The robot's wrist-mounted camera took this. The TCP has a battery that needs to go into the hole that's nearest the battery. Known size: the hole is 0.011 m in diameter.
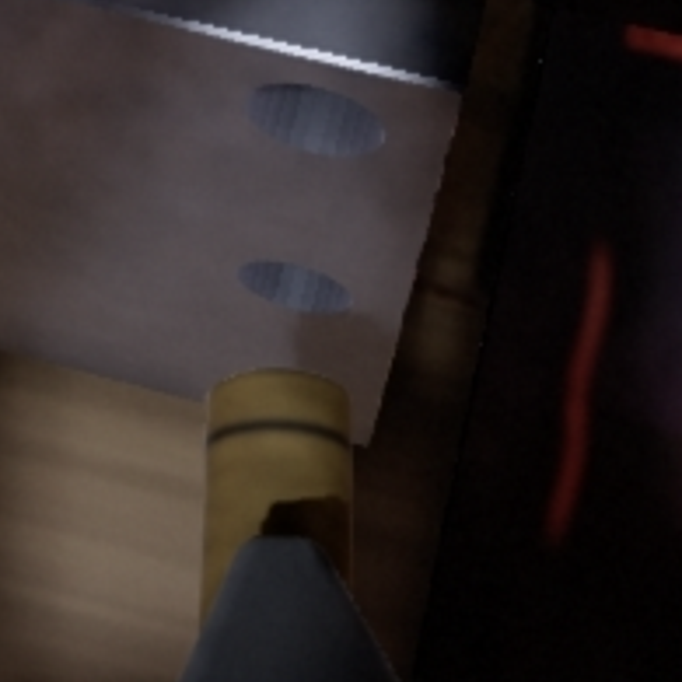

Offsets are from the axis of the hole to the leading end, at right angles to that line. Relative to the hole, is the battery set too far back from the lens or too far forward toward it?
Too far back from the lens, 1 mm.
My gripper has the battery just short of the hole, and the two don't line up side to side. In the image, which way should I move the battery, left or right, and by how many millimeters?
Left, 2 mm
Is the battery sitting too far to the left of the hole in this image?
No
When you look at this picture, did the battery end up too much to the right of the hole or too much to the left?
right
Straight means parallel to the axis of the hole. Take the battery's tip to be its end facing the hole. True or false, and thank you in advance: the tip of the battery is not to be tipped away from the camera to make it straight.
True
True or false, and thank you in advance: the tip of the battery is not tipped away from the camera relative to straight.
False
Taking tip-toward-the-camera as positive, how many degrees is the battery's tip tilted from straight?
-5 degrees
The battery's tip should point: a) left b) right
b
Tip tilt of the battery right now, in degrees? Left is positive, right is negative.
+13°
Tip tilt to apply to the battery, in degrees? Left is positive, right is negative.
-13°
